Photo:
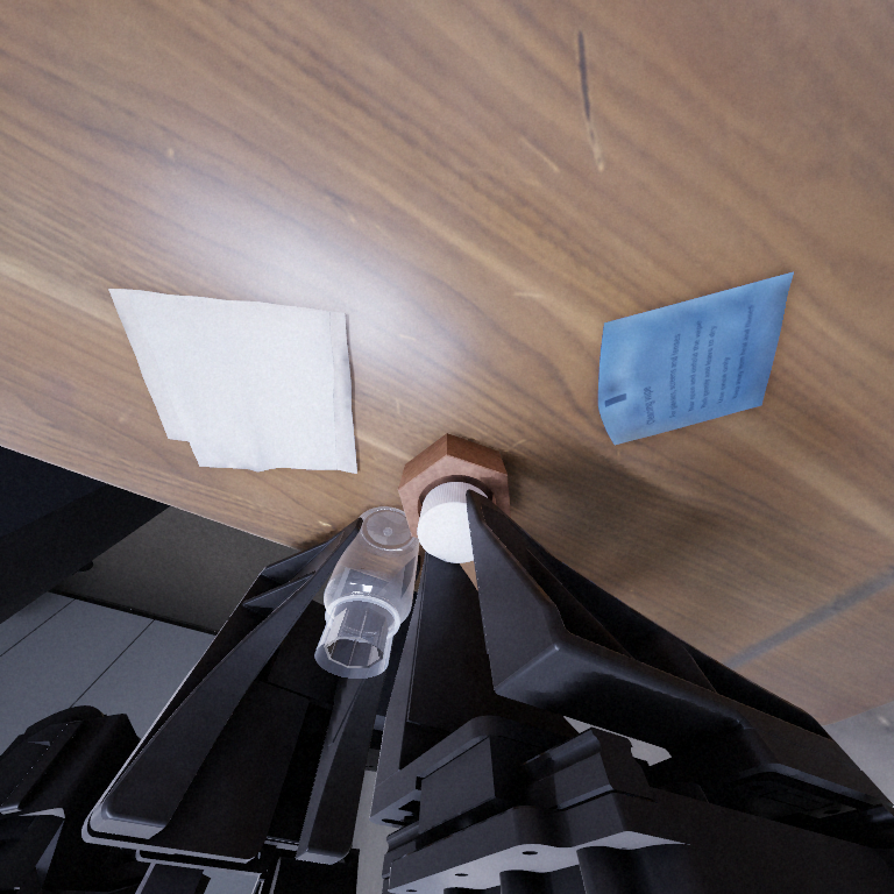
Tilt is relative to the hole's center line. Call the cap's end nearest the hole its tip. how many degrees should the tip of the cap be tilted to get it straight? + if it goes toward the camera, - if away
+2°

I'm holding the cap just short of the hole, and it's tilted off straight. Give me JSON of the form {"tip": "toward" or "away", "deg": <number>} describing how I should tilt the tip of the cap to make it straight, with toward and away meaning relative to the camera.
{"tip": "toward", "deg": 2}

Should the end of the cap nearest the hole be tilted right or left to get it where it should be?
left

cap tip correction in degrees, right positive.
-3
